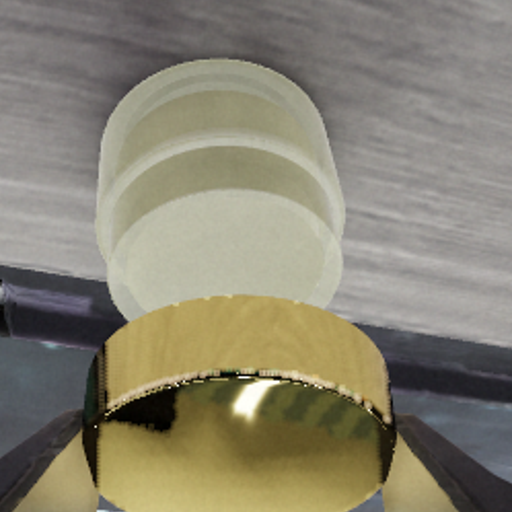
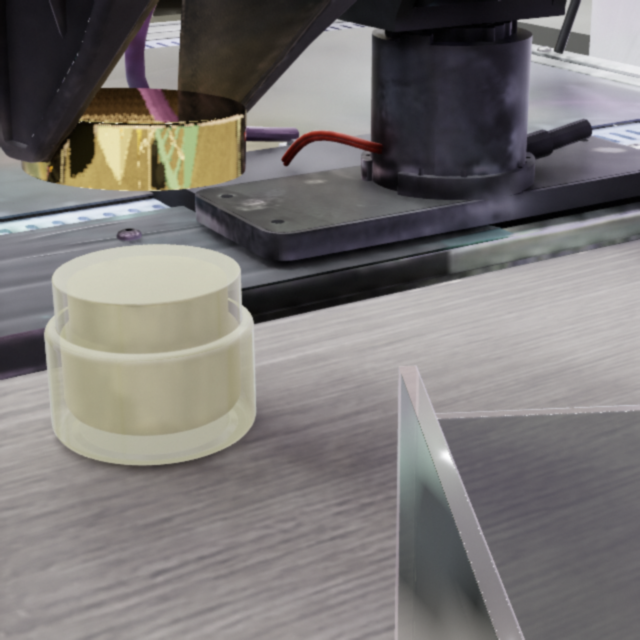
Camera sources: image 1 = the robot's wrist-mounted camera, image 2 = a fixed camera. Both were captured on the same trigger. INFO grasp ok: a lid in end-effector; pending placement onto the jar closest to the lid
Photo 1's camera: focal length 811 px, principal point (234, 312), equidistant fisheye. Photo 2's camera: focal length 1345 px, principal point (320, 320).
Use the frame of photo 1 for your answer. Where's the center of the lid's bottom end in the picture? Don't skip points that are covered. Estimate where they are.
(238, 395)

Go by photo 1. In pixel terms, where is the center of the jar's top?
(225, 279)

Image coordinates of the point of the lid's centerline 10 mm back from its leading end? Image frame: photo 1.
(238, 441)

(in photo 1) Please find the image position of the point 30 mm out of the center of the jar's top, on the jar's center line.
(237, 401)

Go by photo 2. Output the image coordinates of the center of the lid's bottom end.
(134, 166)

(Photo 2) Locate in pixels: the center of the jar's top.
(147, 271)

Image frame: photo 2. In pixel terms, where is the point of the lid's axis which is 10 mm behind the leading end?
(134, 126)

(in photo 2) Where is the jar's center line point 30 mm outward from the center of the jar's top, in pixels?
(140, 157)

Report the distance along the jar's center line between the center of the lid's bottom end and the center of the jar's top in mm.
27.3 mm

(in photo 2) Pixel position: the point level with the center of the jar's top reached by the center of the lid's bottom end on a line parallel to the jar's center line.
(140, 270)

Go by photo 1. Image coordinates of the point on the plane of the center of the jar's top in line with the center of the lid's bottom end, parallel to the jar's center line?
(227, 285)

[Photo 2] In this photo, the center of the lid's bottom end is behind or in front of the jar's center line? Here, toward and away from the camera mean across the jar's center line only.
Behind

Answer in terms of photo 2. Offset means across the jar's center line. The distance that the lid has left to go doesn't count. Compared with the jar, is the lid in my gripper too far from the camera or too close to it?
It's too far from the camera.

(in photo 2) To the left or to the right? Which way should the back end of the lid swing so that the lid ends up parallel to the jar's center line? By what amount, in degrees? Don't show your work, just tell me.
3° left

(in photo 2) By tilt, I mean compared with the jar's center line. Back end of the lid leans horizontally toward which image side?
Right

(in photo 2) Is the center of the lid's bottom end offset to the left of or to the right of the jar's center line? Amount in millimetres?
1.6 mm left

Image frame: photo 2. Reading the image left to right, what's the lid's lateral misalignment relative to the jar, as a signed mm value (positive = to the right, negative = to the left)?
-1.6 mm

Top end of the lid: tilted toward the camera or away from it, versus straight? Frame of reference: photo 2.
Away

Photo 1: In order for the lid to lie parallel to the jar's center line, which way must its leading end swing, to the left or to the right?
Left

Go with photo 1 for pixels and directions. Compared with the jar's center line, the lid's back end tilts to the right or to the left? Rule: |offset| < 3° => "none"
Left
